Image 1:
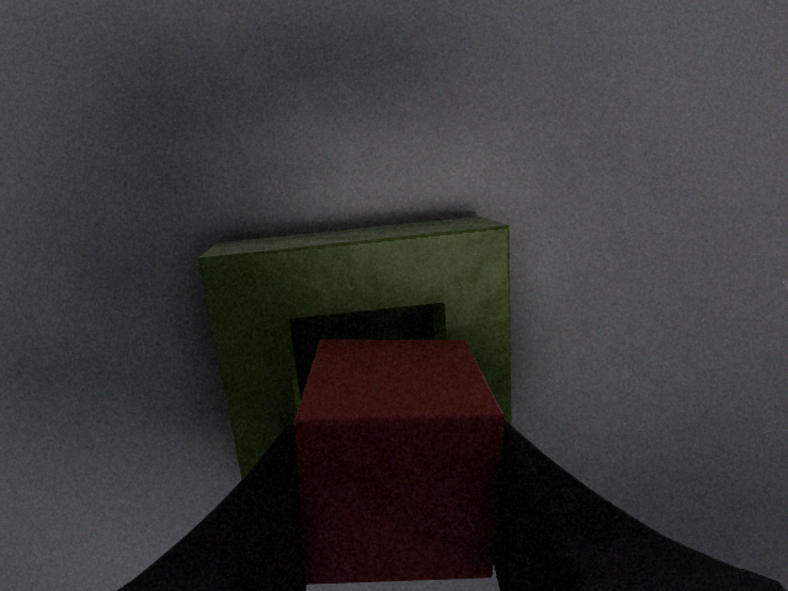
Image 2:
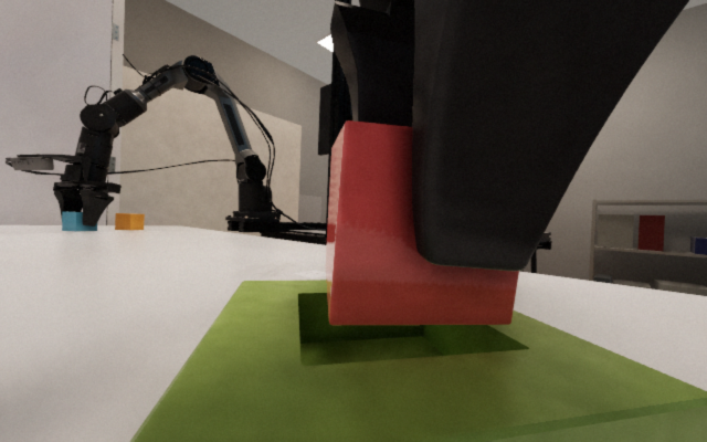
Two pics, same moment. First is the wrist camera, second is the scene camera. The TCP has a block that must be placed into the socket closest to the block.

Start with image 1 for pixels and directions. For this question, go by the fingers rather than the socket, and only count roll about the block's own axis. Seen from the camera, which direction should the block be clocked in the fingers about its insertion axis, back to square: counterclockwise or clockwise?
counterclockwise
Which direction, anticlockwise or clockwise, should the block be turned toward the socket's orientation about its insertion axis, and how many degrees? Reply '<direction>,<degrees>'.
anticlockwise,5
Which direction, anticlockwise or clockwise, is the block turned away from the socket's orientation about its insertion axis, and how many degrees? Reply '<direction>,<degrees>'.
clockwise,5
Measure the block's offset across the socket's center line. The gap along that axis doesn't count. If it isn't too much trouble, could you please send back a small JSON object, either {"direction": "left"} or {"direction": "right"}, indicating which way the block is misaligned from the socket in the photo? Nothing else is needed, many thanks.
{"direction": "right"}
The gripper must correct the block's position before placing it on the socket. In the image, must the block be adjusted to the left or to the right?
To the left
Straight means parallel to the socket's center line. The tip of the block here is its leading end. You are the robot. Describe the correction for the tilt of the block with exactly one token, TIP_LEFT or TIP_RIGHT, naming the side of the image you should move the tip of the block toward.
TIP_LEFT
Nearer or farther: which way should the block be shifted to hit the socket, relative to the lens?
Nearer
